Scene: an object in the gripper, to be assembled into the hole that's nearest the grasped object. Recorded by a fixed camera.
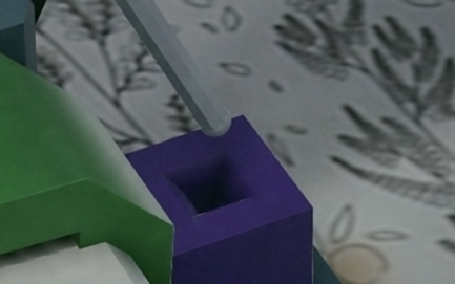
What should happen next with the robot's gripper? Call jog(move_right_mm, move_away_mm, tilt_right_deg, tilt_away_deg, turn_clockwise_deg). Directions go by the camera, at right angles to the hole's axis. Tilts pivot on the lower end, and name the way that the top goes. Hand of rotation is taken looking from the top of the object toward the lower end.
jog(-2.1, 0.3, 22, 10, 0)

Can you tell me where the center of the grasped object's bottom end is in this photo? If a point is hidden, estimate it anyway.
(220, 129)

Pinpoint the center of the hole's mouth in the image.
(208, 183)

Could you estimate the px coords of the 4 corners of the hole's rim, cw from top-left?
(162, 173), (223, 152), (254, 193), (192, 214)

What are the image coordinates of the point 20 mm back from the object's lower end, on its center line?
(173, 59)

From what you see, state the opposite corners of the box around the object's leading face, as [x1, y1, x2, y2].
[207, 117, 234, 141]

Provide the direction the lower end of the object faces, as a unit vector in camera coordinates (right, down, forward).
[0.42, 0.53, 0.74]

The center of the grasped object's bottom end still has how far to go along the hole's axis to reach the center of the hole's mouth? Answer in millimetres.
12.3 mm

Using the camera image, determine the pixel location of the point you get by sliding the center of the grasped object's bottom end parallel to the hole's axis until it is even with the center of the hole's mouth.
(221, 184)
